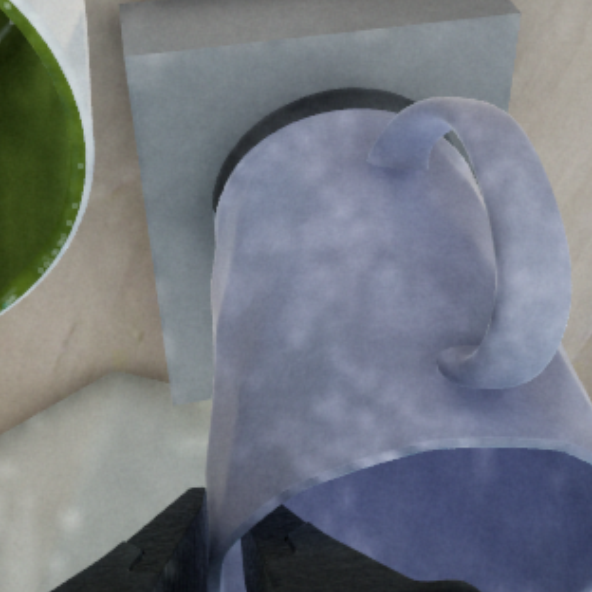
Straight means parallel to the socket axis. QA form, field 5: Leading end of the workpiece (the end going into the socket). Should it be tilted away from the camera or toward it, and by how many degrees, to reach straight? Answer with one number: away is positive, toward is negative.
3.7°
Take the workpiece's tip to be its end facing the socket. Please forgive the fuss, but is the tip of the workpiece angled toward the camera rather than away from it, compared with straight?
Yes
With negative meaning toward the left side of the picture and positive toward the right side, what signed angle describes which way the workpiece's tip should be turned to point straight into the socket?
-5.5°
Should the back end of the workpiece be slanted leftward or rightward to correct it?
It should be slanted rightward.
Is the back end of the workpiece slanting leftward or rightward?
It slants leftward.
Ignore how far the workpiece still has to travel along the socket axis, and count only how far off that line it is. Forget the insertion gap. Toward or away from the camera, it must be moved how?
Away from the camera
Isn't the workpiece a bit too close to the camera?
Yes
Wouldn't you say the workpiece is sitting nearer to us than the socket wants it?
Yes
